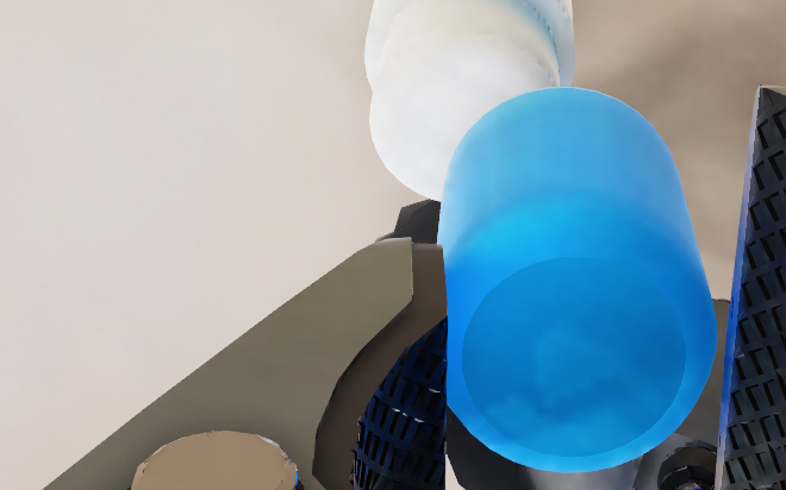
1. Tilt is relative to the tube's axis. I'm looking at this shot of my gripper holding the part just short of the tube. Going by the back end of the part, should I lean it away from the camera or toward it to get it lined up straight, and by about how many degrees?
Away from the camera, 10°
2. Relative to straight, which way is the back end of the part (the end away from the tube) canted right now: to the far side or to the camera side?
Camera side
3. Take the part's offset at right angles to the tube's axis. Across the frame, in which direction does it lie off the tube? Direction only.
right
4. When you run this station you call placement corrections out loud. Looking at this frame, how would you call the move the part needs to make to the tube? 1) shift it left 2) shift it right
1
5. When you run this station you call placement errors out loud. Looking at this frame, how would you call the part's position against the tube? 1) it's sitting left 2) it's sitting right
2
